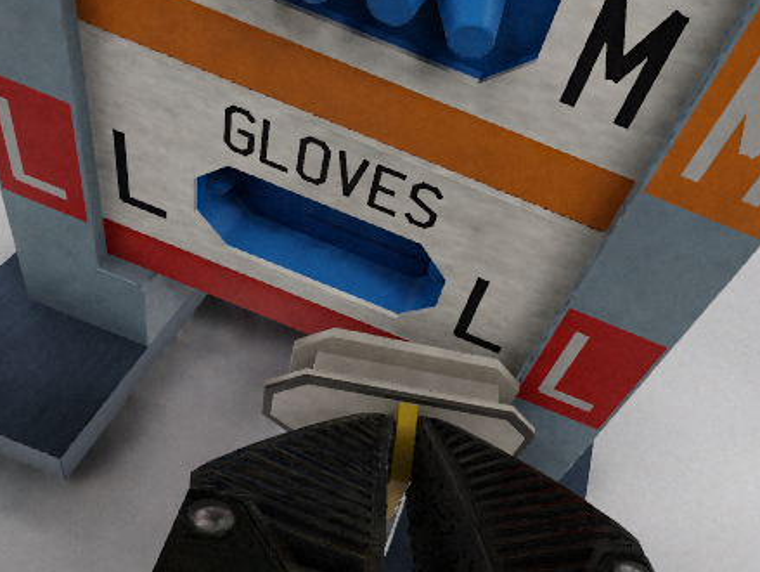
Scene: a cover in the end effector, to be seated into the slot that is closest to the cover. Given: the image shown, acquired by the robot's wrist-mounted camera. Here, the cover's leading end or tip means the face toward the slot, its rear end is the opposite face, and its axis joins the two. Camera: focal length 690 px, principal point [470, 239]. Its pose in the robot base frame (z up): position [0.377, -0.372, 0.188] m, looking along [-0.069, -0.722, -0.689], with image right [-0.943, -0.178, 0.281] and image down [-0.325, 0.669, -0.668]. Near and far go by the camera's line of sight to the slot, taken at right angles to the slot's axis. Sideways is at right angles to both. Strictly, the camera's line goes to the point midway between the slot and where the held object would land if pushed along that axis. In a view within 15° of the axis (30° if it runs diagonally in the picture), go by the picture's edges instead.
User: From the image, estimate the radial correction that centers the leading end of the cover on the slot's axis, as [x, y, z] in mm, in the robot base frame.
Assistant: [28.4, -2.2, 15.8]

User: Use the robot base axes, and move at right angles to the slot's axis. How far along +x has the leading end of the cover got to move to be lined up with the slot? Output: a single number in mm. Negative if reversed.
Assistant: 28
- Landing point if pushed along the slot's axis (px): [420, 336]
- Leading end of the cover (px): [405, 373]

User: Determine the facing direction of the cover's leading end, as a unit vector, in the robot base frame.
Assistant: [0.15, -0.99, 0.03]
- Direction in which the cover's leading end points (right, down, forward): [0.04, -0.73, 0.68]

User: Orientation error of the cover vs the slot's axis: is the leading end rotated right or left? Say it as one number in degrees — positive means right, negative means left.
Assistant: -13

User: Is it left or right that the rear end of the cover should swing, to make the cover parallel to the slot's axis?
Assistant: Left
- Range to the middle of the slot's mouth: 15.5 cm
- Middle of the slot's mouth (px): [316, 246]

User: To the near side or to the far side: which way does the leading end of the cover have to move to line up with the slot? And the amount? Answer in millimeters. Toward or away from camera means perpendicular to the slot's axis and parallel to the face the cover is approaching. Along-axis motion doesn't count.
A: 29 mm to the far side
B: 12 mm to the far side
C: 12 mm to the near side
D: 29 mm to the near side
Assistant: C

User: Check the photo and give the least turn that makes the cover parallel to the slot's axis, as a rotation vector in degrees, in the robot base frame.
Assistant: [2, 0, -13]

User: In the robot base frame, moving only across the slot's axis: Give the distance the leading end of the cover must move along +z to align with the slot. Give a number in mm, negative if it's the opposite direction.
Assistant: 16
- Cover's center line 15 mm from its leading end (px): [398, 435]
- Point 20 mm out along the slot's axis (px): [274, 311]
